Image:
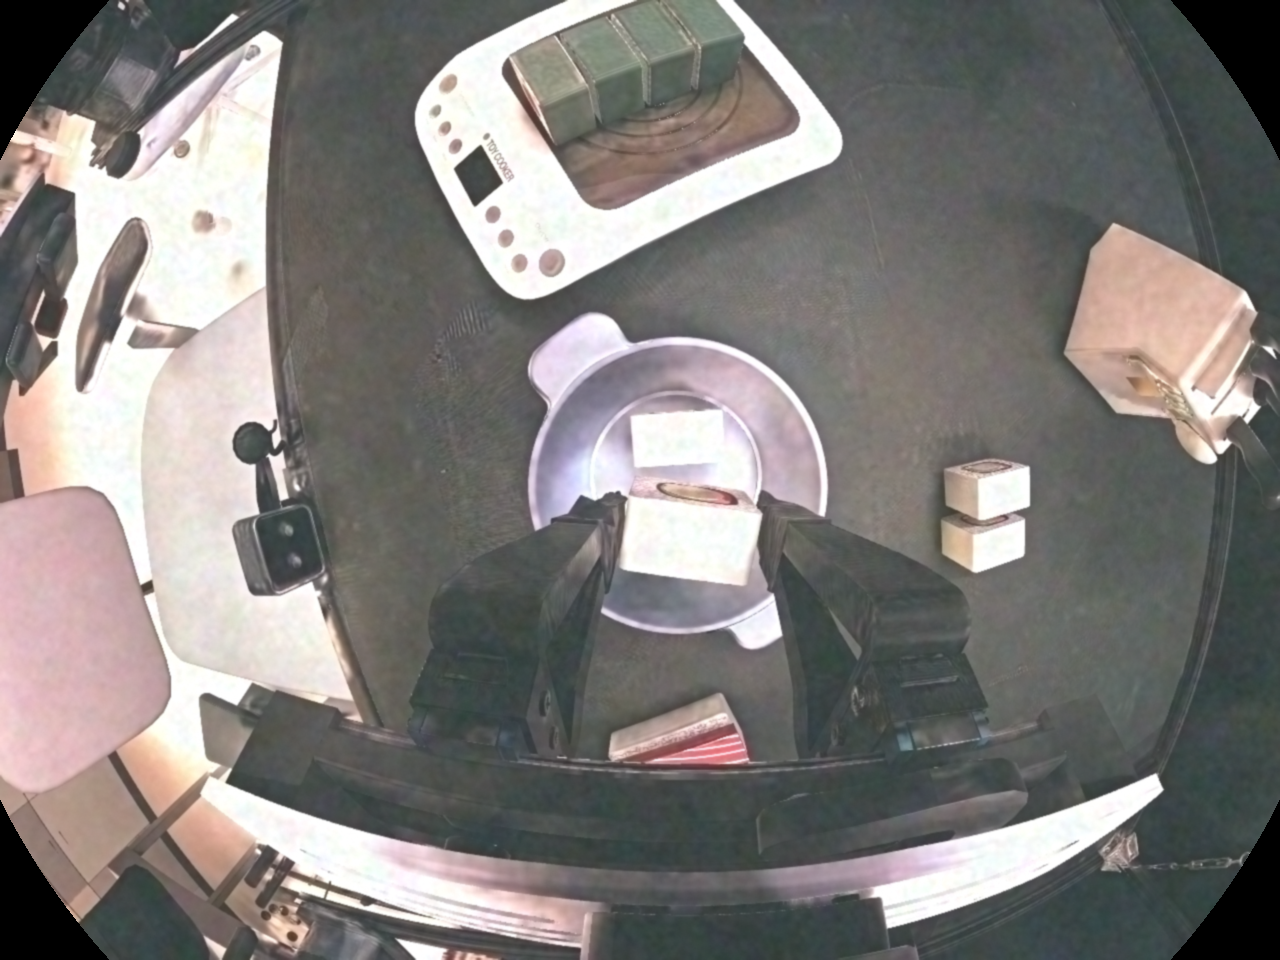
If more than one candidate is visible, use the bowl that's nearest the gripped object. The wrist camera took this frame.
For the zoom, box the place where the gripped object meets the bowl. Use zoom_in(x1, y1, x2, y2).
zoom_in(360, 200, 910, 750)
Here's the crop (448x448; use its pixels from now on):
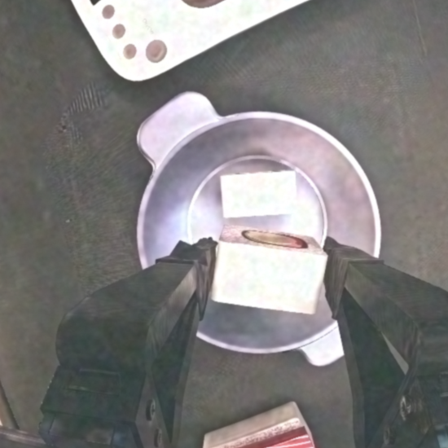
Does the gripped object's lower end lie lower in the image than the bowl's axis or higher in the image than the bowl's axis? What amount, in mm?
2.2 mm lower
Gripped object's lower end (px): (265, 254)
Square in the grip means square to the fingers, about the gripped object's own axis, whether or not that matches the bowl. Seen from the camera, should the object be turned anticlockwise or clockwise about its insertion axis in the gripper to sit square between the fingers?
Anticlockwise
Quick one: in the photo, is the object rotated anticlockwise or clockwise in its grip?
It's rotated clockwise in its grip.
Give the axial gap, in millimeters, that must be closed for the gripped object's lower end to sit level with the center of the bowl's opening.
Unclear when looking along the axis: roughly 13 to 32 mm. A look from the side would settle it.
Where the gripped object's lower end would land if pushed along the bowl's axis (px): (262, 244)
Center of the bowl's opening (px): (261, 239)
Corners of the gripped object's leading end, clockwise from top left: (224, 223), (312, 236), (303, 284), (217, 272)
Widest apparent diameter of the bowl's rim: 233 px
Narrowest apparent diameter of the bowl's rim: 229 px
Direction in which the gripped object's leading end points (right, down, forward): [0.03, -0.16, 0.99]
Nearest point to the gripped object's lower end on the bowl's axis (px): (264, 249)
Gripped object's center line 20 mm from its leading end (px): (268, 266)
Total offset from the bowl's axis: 2.2 mm
